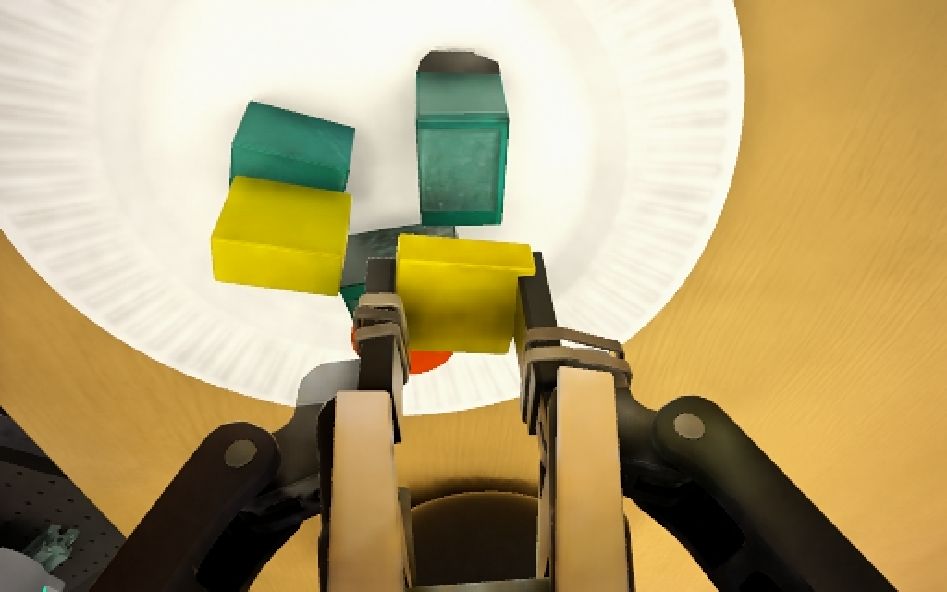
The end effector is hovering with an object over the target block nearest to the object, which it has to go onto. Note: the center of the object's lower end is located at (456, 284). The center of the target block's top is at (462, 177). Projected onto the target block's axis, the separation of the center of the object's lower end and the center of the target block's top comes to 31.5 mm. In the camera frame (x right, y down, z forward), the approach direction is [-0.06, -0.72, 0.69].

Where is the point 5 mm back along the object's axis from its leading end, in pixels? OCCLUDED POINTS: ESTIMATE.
(457, 299)
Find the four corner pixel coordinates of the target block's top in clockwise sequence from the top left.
(414, 119), (510, 118), (502, 226), (420, 228)
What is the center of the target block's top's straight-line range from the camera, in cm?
16.5 cm
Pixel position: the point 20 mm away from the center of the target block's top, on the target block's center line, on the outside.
(466, 223)
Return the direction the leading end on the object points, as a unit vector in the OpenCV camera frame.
[-0.08, -0.72, 0.69]
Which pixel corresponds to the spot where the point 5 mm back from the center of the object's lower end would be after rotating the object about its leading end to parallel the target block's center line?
(456, 299)
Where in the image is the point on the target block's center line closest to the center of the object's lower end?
(469, 254)
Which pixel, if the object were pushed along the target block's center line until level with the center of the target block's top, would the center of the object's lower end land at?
(451, 207)
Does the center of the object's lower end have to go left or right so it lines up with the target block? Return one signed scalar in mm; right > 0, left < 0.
+4
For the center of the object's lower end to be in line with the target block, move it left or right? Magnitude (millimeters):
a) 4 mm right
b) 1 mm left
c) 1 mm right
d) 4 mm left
a
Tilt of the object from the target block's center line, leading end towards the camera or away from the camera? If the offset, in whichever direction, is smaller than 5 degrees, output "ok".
ok
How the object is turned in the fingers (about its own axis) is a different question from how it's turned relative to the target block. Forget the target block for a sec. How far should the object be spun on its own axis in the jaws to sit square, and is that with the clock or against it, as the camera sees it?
10 degrees against the clock
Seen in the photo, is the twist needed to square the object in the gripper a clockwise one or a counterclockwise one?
It's a counterclockwise twist.
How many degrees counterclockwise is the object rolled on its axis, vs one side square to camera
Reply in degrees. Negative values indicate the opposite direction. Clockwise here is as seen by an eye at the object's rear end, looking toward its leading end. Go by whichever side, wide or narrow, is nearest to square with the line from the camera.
-12
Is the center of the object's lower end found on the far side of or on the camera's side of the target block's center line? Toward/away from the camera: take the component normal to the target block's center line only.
far side
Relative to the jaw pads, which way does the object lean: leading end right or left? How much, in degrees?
1 degree left
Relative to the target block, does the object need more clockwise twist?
No.
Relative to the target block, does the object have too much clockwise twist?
Yes.
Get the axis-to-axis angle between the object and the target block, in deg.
1
